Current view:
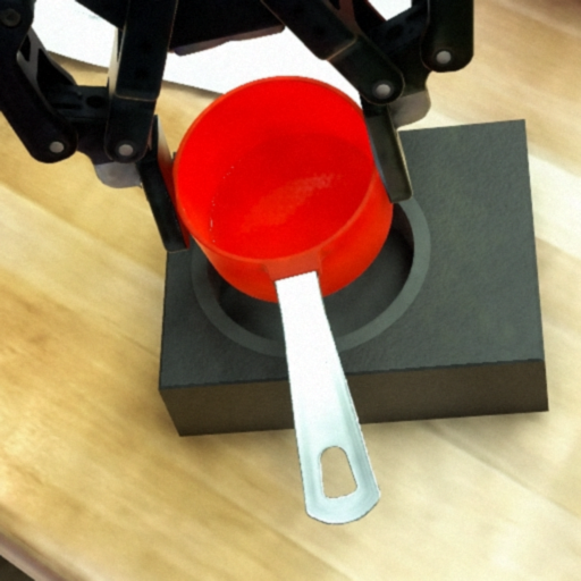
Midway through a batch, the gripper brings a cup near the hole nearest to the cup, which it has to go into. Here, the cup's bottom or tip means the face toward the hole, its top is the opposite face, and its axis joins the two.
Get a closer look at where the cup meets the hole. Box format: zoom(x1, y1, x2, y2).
zoom(170, 40, 520, 390)
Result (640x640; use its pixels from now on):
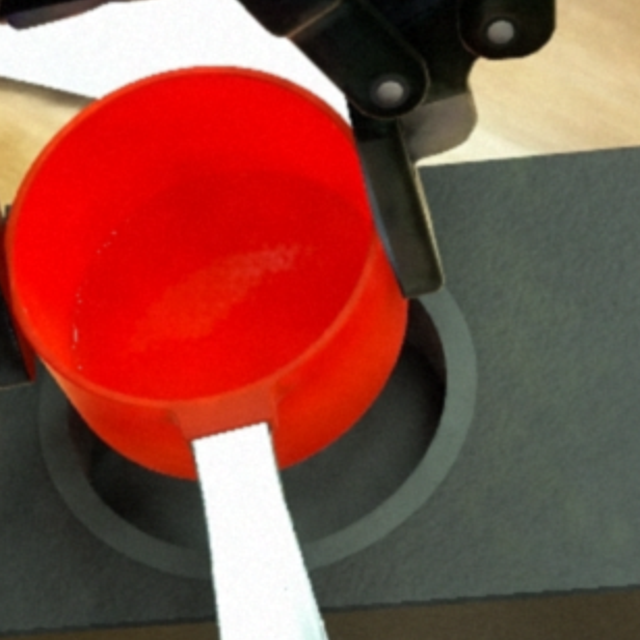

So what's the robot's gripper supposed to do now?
Swing the cup's top 5° right and 8° away from the camera, pivoting on its bottom. Move the cup 0.70 cm toward the camera. Then guide it straight in.

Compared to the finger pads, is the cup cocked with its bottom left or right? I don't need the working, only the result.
right
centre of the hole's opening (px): (255, 390)
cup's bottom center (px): (233, 322)
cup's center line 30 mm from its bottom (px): (193, 240)
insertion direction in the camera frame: [0.16, 0.54, 0.82]
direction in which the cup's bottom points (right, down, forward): [0.22, 0.40, 0.89]
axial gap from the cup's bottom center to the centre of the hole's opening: 1.10 cm
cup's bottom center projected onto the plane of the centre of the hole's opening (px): (243, 359)
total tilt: 10°
